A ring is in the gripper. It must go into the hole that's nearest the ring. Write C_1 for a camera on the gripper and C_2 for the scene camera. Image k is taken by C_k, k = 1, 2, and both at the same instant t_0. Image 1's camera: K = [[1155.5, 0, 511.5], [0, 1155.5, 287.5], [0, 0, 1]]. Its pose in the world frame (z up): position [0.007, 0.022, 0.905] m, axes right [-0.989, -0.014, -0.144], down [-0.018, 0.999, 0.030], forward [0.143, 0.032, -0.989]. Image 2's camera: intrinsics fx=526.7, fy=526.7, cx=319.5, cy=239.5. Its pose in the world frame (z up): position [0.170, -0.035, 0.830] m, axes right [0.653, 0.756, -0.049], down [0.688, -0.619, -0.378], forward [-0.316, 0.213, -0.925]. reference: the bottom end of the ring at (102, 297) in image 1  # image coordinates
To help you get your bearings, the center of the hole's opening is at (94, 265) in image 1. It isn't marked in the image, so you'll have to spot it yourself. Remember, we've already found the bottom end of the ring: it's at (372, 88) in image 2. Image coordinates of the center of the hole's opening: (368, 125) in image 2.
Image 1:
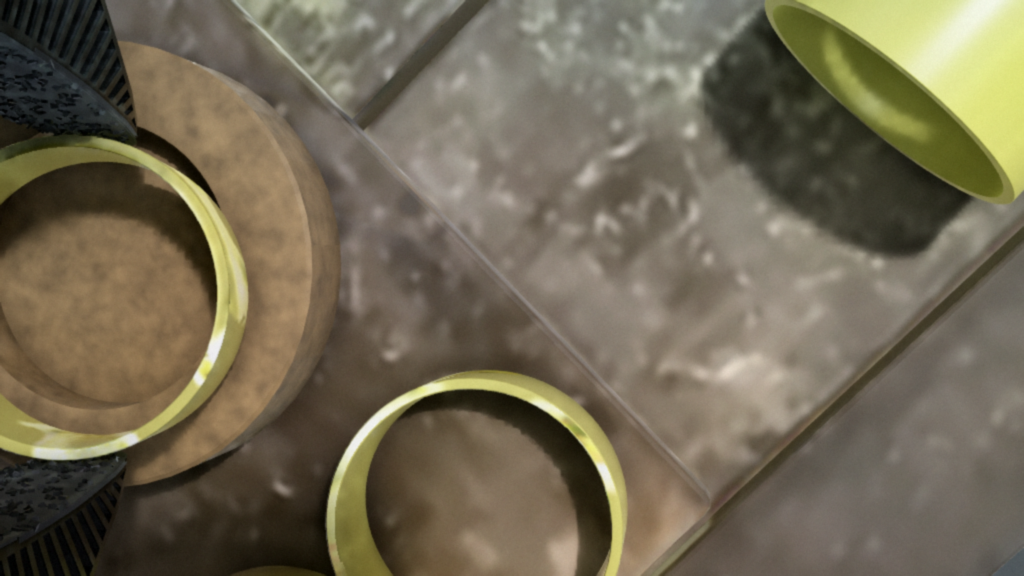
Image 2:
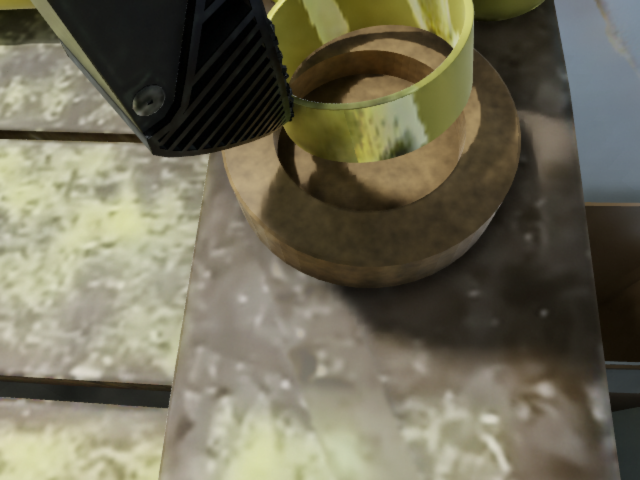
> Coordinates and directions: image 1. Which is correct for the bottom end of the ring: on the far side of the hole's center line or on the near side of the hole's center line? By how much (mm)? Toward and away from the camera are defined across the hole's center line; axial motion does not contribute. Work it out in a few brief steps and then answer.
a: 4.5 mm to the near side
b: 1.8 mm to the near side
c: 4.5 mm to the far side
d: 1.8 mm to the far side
Image 1: leading end at (102, 297), hole at (94, 265)
Image 2: leading end at (372, 88), hole at (368, 125)
Let g be the gap along the axis, d the offset away from image 1's camera, and s the offset downward in image 1
s ≈ 5.9 mm
In image 1 it looks -1.1 mm out along the axis: 0.47 g + 0.88 d - 0.02 s = -1.1
In image 2 it looks 9.8 mm out along the axis: 0.57 g - 0.54 d + 0.63 s = 9.8
Solving: g = 6.4 mm, d = -4.5 mm
Answer: a

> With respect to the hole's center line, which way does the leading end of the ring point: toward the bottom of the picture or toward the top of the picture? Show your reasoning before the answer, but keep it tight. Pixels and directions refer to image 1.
Leading end at (102, 297)
20 mm back along its center line: (67, 296)
If it were straight, that would be at (40, 302)
The difference has a component of 4.8 px toward the top of the picture
At about 6.31 px/mm, that's 4.8 / 6.31 = 0.8 mm
Its back end leans asin(0.8 / 20) = 2° that way, so its leading end points toward the bottom of the picture
Answer: Down

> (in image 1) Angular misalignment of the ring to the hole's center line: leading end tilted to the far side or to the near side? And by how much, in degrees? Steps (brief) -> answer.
If it were straight, the ring would be seen about 28° from end-on
It's seen about 15° from end-on
Its back end leans 28 - 15 = 13° to the near side, so its leading end points to the far side
Answer: 13° to the far side

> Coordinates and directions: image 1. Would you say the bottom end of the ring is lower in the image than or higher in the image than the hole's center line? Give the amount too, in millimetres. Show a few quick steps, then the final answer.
Leading end at (102, 297), hole at (94, 265)
Gap along the axis ≈ 6.4 mm
Pushed straight in, it lands at (119, 296)
Its miss has a component of 32.5 px toward the bottom of the picture
Scale that way ≈ 5.51 px/mm
Offset = 32.5 / 5.51 = 5.9 mm
Answer: 5.9 mm lower

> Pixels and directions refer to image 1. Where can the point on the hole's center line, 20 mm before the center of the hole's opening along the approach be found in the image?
(33, 266)

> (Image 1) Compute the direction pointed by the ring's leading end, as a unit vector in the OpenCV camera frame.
[-0.07, 0.02, 1.00]

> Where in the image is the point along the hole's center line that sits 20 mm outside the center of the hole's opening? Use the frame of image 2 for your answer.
(371, 76)

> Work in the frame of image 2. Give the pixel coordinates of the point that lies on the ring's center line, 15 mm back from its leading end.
(363, 43)

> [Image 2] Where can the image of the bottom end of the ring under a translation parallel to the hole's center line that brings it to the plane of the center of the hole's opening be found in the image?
(371, 102)
